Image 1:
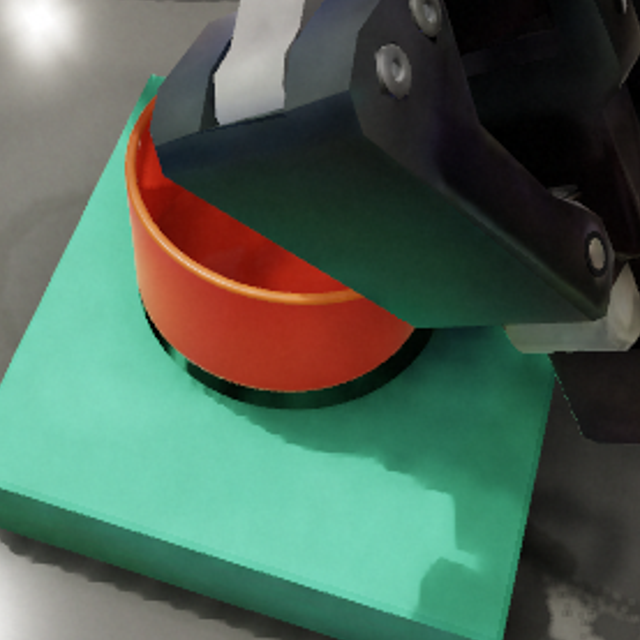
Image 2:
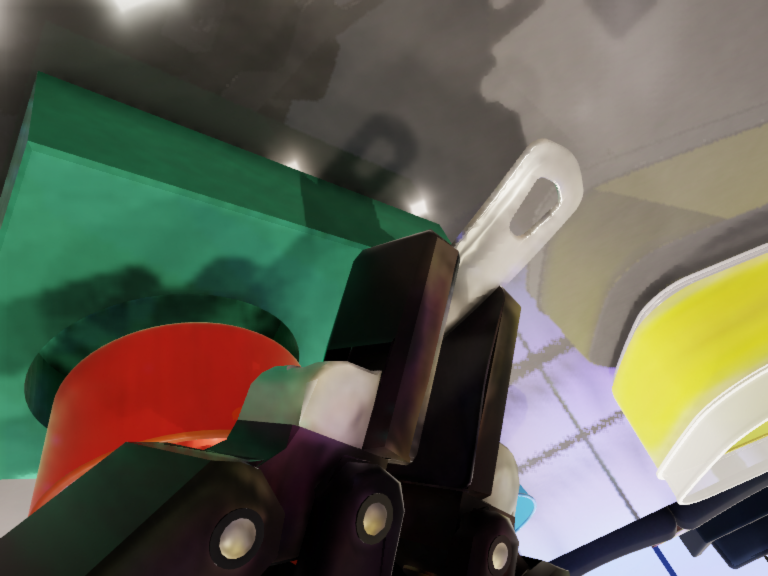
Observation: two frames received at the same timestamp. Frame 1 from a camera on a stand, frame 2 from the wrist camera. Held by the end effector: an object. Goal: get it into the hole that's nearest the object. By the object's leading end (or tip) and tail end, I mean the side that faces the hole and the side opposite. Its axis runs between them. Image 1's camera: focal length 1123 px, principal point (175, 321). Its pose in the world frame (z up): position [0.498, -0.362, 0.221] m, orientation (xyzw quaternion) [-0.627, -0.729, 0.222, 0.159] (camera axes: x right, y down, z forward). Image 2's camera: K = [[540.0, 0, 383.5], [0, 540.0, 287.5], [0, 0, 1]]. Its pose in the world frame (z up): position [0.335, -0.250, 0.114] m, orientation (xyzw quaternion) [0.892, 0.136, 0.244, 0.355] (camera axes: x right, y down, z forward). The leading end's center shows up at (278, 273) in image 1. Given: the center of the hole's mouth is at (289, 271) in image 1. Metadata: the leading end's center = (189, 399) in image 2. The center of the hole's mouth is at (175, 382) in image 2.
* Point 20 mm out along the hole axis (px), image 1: (293, 213)
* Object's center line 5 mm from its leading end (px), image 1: (280, 257)
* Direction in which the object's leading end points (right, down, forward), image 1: [-0.02, 0.58, 0.81]
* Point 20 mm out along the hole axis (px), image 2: (183, 451)
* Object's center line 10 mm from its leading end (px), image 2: (191, 431)
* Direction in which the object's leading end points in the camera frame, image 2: [-0.29, -0.66, 0.70]
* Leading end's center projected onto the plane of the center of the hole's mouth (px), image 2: (187, 386)
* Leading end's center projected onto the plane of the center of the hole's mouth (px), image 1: (278, 284)
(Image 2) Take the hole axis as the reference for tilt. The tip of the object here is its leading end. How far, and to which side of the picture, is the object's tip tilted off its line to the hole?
4° to the right
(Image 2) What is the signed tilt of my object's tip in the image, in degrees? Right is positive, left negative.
4°
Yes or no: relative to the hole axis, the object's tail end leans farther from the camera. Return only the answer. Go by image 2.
No
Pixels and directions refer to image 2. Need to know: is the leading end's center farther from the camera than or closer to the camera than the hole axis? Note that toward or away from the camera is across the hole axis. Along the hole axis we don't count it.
Farther
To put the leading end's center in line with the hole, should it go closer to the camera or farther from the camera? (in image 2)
Closer
